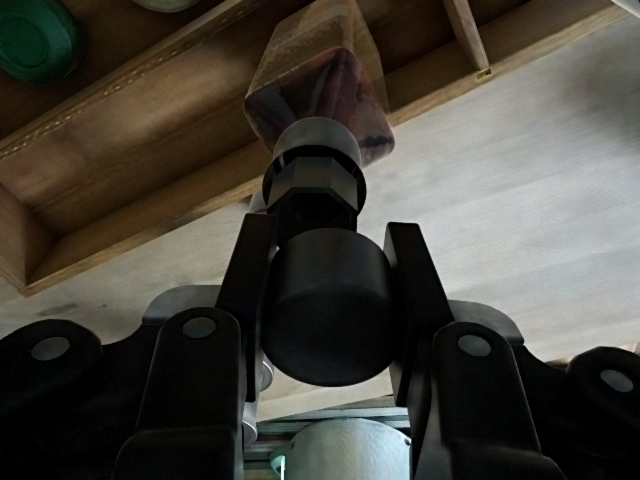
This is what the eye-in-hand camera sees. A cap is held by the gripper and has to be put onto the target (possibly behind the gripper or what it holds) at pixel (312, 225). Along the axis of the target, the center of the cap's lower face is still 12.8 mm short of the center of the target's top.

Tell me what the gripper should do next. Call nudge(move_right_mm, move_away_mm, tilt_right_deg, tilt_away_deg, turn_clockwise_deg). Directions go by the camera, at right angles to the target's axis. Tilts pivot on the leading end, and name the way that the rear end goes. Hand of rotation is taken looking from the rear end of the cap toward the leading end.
nudge(-4.8, -4.7, -1, 2, 0)
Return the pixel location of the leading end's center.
(330, 279)
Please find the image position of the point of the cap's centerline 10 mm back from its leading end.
(330, 311)
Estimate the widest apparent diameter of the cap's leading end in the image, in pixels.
124 px
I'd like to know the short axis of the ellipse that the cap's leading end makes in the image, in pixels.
96 px
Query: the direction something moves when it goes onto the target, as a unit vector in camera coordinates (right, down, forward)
[0.04, -0.60, 0.80]
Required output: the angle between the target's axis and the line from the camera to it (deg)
35.6°
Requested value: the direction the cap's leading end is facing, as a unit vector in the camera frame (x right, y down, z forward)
[0.02, -0.57, 0.82]
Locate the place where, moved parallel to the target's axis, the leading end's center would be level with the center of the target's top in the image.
(331, 243)
